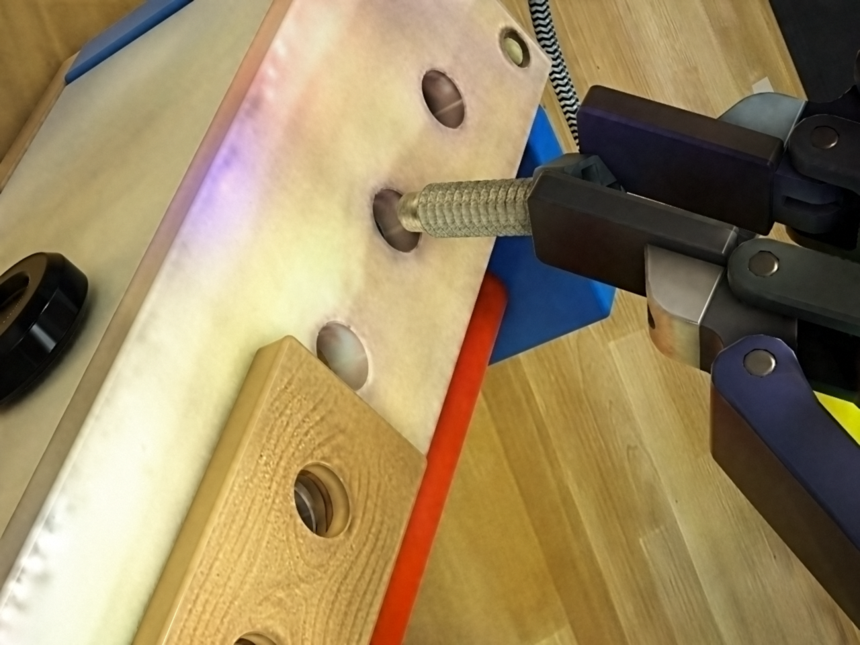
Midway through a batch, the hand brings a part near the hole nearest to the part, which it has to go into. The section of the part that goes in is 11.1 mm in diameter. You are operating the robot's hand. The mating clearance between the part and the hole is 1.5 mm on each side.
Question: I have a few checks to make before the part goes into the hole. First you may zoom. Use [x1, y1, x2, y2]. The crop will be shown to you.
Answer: [370, 90, 590, 310]
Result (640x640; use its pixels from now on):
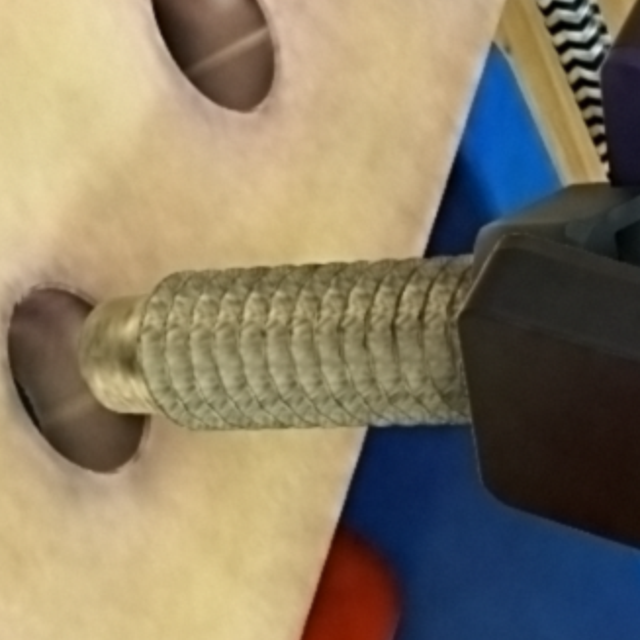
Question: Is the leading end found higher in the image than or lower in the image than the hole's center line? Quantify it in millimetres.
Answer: Higher, 0.4 mm
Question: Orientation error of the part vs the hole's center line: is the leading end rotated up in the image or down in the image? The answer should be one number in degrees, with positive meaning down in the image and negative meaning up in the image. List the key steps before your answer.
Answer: Leading end at [115, 354]
30 mm back along its center line: [423, 339]
If it were straight, that would be at [429, 198]
The difference has a component of 123.8 px down in the image
At about 14.76 px/mm, that's 123.8 / 14.76 = 8.4 mm
Its tail end leans asin(8.4 / 30) = 16° that way, so its leading end points up in the image
So: -16
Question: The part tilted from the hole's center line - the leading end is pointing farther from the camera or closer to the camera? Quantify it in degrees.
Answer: Farther, 11°
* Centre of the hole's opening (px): [79, 377]
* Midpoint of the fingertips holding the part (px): [566, 245]
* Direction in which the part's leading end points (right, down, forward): [-0.70, -0.01, 0.71]
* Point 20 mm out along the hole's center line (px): [282, 276]
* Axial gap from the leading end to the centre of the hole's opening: 4.2 mm
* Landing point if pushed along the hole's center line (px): [73, 375]
